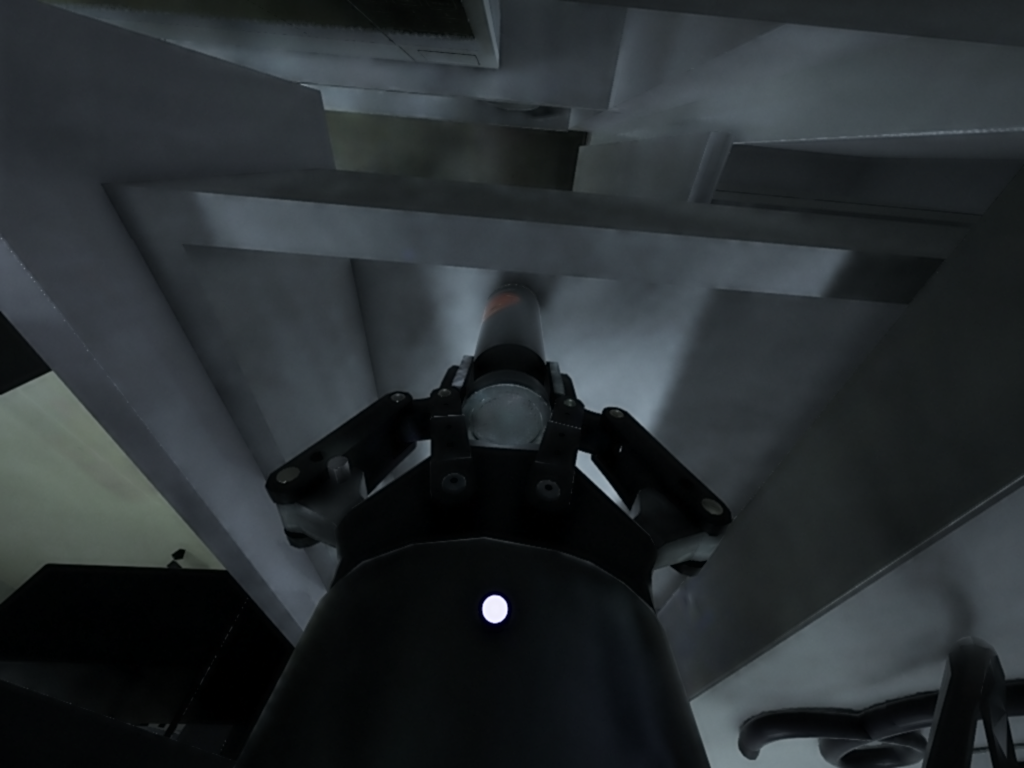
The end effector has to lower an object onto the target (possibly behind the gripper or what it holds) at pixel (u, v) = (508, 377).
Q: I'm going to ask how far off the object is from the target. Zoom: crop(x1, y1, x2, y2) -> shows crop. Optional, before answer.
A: crop(420, 290, 590, 460)
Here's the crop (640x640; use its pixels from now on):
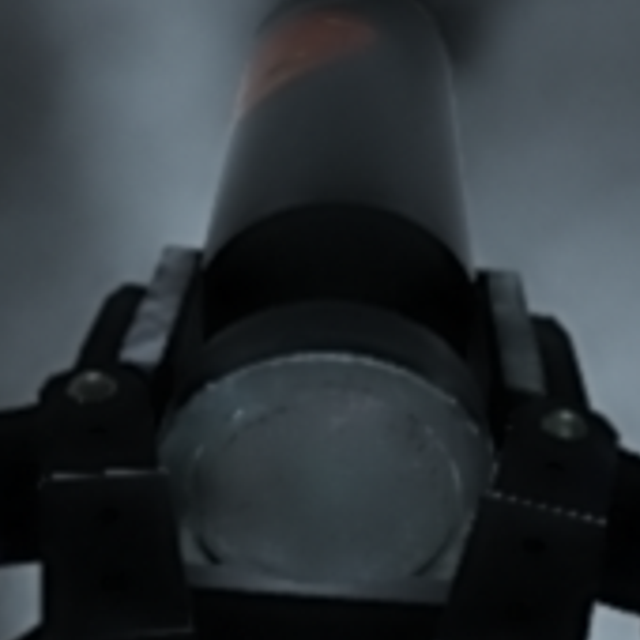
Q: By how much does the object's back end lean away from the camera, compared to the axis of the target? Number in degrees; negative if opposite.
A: -4
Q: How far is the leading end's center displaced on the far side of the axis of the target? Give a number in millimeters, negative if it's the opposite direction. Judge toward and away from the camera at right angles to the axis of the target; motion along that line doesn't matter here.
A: 2.1
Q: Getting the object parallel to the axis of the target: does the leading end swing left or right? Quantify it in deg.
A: 0°
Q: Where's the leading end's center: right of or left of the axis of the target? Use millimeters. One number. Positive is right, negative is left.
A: -0.5
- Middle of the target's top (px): x=334, y=329
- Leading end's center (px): x=326, y=441
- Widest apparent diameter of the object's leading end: 324 px
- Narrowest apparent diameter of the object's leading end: 262 px
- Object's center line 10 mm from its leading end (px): x=323, y=490
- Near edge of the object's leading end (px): x=331, y=298
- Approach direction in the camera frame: [0.01, -0.58, 0.82]
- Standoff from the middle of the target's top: 22.0 mm
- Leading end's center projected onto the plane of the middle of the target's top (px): x=330, y=341
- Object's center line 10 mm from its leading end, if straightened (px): x=324, y=494
